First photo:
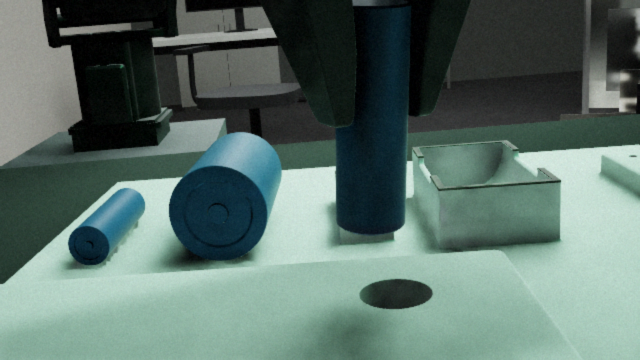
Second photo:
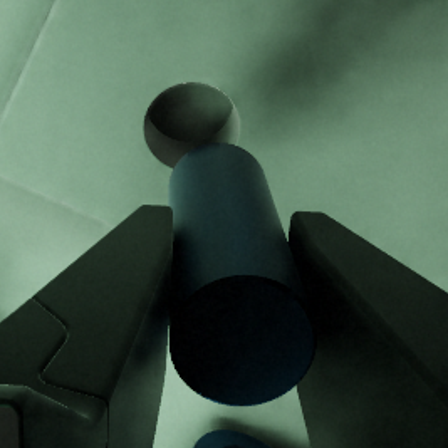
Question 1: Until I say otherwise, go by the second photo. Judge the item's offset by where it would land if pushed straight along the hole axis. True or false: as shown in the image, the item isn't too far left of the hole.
True
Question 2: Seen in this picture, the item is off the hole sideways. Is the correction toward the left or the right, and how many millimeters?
Toward the left, 3.1 mm
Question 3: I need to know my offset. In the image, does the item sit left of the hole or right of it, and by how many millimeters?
Right of it, 3.1 mm
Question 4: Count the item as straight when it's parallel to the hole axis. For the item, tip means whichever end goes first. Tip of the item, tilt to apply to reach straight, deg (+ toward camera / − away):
6.3°
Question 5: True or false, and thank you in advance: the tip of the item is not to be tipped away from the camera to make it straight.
True
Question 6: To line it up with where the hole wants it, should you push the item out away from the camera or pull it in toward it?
Pull in
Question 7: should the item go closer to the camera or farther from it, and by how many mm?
closer to the camera, 3.9 mm
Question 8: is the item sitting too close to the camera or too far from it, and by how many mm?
too far from the camera, 3.9 mm
